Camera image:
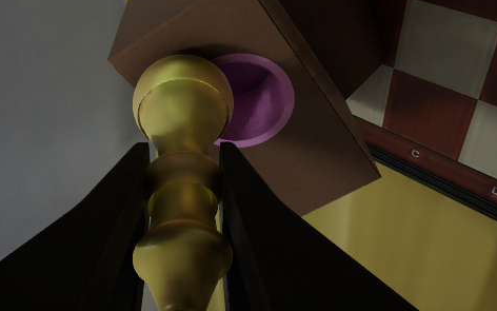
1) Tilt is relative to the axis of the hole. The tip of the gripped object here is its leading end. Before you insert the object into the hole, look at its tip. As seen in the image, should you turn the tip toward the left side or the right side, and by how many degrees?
The right side, 2 degrees

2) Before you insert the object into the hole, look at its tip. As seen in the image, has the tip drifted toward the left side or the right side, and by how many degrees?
The left side, 2 degrees

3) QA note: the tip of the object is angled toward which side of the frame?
Left

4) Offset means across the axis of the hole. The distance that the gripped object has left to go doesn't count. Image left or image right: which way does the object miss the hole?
Image left

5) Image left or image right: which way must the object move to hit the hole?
Image right

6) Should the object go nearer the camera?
No

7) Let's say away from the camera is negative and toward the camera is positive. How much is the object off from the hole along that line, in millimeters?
+6.2 mm
